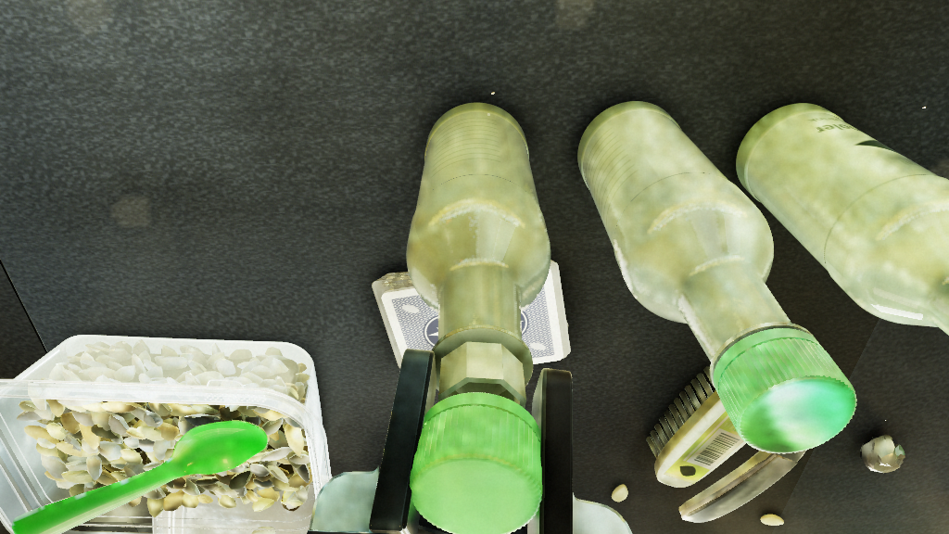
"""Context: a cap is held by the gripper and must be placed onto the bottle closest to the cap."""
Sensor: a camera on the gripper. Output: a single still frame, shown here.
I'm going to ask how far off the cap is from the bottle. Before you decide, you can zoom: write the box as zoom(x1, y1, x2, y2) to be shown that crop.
zoom(410, 330, 610, 530)
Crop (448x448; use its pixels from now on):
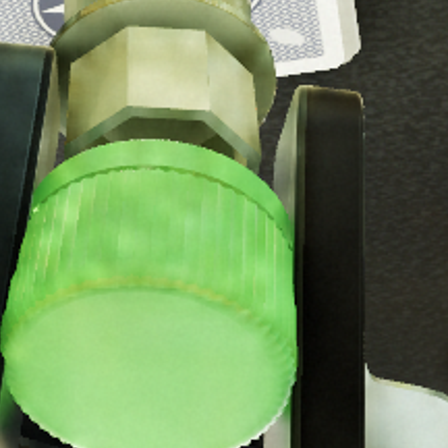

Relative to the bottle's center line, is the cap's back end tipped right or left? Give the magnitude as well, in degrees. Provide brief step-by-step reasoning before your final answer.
Leading end at (157, 239)
10 mm back along its center line: (149, 324)
If it were straight, that would be at (158, 327)
The difference has a component of 9.0 px left
At about 11.13 px/mm, that's 9.0 / 11.13 = 0.8 mm
Its back end leans asin(0.8 / 10) = 5° that way, so its leading end points right
Answer: left, 5°

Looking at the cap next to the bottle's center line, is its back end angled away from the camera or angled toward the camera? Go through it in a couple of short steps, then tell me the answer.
Leading end at (157, 239)
10 mm back along its center line: (149, 324)
If it were straight, that would be at (158, 327)
The difference has a component of 2.4 px toward the camera
At about 7.2 px/mm, that's 2.4 / 7.2 = 0.3 mm
Its back end leans asin(0.3 / 10) = 2° that way, so its leading end points away from the camera
Answer: toward

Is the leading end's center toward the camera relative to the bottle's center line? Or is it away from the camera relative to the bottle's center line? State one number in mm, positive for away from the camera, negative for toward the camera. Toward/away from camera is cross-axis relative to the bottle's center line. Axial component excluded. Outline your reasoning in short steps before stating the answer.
Leading end at (157, 239), bottle at (159, 179)
Gap along the axis ≈ 7.8 mm
Pushed straight on, it lands at (156, 178)
Its miss has a component of 0.8 px toward the camera
Scale that way ≈ 6.96 px/mm
Offset = 0.8 / 6.96 = 0.1 mm
Answer: -0.1
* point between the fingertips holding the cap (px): (171, 102)
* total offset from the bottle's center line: 0.3 mm
